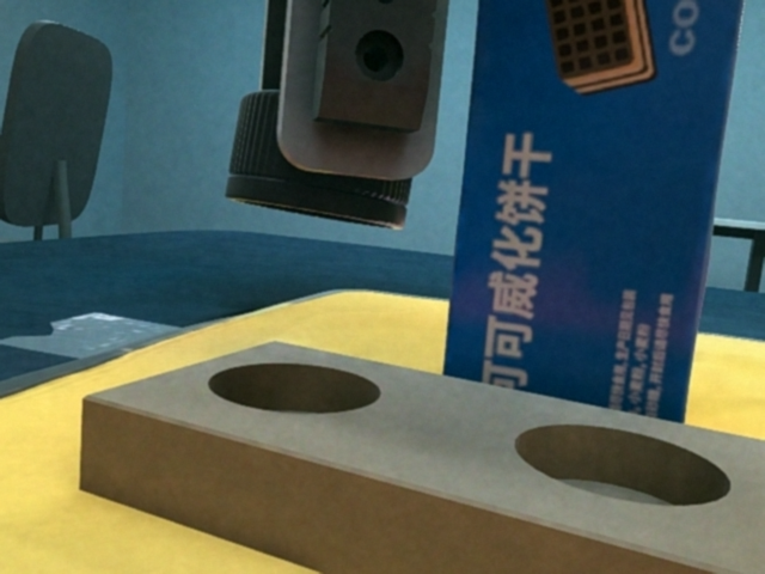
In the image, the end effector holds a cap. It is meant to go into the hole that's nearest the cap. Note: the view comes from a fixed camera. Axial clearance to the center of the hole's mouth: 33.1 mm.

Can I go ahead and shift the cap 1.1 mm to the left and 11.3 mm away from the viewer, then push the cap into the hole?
No. Tilt the cap's rear end 5.0° to the left and 4.9° toward the viewer, pivoting on its lower end. Then make that move, and guide it straight in.
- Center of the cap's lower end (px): (315, 214)
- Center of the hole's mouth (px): (295, 385)
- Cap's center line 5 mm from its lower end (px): (320, 184)
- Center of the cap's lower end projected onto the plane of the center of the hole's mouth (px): (300, 404)
